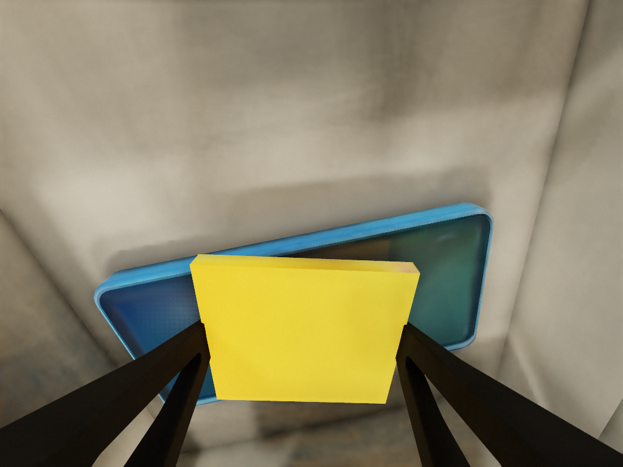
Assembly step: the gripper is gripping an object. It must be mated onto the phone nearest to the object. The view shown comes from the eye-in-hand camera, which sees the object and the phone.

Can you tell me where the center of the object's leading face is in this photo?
(303, 331)
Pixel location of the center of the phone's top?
(312, 323)
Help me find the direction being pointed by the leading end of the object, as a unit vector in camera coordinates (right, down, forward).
[0.01, -0.42, 0.91]
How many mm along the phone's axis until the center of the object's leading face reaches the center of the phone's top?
5.6 mm
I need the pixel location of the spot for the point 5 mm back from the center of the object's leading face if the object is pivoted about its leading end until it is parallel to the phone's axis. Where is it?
(304, 340)
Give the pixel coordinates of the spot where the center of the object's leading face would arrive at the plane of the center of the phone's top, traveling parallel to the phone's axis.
(302, 322)
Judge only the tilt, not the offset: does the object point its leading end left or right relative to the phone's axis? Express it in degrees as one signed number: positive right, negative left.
7
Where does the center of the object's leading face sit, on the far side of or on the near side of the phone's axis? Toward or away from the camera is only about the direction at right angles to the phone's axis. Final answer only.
near side
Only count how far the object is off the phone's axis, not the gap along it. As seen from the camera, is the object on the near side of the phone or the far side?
near
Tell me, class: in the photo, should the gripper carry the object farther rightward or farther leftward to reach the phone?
It should carry it farther rightward.
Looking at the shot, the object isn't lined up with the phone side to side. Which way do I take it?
Right
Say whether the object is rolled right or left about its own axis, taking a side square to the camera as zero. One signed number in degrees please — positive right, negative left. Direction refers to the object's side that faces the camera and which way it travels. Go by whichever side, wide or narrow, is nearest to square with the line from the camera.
-1
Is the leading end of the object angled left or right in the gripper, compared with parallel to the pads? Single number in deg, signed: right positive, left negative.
0
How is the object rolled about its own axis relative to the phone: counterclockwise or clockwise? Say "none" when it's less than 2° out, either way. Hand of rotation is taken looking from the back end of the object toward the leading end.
clockwise
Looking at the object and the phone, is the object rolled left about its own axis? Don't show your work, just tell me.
no
